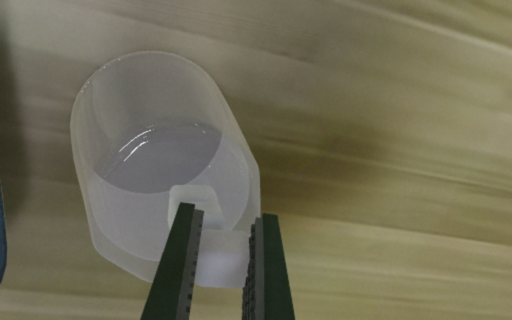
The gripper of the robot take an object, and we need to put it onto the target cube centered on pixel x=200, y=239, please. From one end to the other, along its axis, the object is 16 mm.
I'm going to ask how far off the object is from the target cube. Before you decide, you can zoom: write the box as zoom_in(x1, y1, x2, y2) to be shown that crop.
zoom_in(150, 140, 280, 270)
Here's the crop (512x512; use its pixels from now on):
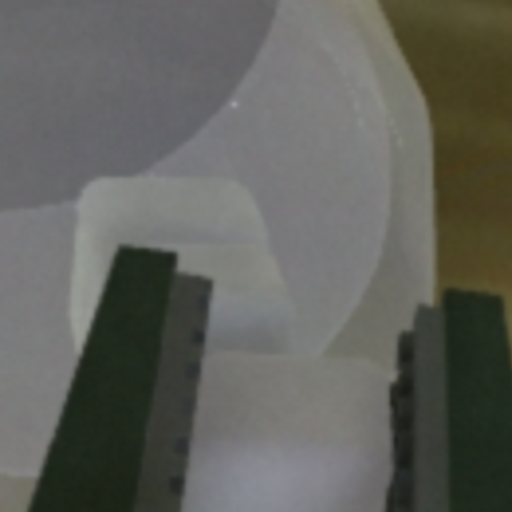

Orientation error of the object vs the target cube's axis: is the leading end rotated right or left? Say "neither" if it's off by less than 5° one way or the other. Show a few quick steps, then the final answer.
Leading end at (289, 410)
10 mm back along its center line: (284, 478)
If it were straight, that would be at (317, 477)
The difference has a component of 31.0 px left
At about 13.0 px/mm, that's 31.0 / 13.0 = 2.4 mm
Its tail end leans asin(2.4 / 10) = 14° that way, so its leading end points right
So: right

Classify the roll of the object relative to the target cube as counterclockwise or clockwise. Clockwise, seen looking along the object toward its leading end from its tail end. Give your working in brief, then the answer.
Across its leading end, its midline runs from (193, 406) to (384, 415)
Matched to the target cube, that would run from (194, 398) to (383, 423)
So it's rolled about 5° counterclockwise
So: counterclockwise

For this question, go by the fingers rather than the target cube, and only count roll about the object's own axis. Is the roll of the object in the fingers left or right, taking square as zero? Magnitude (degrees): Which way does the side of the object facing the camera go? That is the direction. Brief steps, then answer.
Across its leading end, its midline runs from (193, 406) to (384, 415)
Square in the fingers, that would run from (194, 398) to (383, 423)
So it's rolled about 5° left
So: 5° left

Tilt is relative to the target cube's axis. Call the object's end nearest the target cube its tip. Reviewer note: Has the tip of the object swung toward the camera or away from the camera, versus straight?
The tip has swung 5° away from the camera.

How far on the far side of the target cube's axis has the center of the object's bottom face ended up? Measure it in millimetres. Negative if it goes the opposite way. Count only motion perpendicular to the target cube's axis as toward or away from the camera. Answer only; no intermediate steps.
2.1

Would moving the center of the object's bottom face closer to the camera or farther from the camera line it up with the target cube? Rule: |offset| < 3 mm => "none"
none
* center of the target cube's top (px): (200, 391)
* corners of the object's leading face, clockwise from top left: (195, 340), (389, 349), (379, 479), (191, 470)
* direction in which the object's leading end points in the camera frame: [-0.02, -0.38, 0.92]
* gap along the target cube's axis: 4.7 mm
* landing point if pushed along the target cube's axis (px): (276, 382)
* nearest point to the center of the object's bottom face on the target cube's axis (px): (210, 420)
